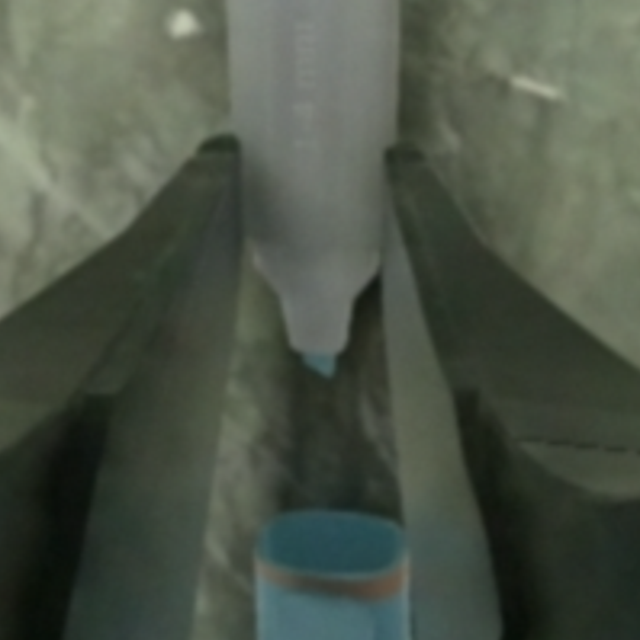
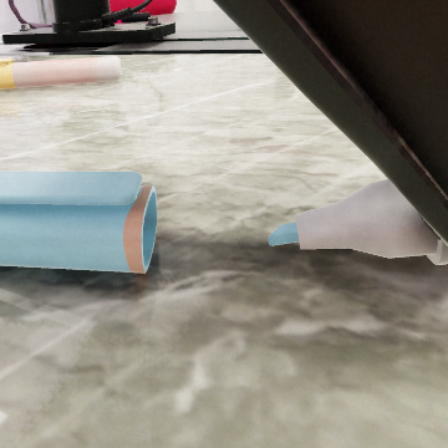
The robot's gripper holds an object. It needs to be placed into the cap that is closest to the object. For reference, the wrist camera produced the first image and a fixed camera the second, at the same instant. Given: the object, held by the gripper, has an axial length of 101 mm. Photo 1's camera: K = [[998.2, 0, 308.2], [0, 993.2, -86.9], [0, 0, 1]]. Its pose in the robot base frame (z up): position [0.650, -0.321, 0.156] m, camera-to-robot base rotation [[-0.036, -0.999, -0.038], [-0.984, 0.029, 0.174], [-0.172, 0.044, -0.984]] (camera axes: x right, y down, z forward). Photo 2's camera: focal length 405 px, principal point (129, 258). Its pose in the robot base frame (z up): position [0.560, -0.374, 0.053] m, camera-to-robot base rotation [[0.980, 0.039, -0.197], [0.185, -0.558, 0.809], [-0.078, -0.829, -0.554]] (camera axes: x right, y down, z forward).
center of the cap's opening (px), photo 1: (331, 542)
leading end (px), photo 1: (324, 372)
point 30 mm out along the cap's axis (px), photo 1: (324, 352)
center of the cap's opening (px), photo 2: (150, 227)
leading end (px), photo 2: (268, 238)
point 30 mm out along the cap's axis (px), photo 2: (291, 231)
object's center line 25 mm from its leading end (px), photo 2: (403, 217)
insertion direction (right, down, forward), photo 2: [-0.98, -0.04, 0.19]
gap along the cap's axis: 25.7 mm
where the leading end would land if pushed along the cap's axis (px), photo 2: (151, 234)
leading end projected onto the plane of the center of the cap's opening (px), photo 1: (330, 533)

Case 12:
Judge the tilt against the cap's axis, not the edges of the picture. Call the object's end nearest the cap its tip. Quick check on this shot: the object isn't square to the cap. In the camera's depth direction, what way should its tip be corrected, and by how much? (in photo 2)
Toward the camera, 11°

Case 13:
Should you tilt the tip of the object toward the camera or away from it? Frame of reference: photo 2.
toward

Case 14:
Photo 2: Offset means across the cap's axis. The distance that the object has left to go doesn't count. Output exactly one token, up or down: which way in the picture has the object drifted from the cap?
down

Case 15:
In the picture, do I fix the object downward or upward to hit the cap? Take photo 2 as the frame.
Fix it upward in the picture.

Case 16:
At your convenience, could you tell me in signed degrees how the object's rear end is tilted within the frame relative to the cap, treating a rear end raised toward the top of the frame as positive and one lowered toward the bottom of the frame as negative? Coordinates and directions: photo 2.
+11°

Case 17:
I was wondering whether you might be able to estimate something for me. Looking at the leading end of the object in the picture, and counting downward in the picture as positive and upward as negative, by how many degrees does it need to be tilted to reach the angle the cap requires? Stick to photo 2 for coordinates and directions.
-11°

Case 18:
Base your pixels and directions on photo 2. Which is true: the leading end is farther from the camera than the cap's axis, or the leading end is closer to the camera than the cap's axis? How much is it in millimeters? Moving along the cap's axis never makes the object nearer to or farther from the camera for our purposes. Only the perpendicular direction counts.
farther, 1.6 mm

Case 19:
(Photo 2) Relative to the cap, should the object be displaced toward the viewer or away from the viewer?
Toward the viewer
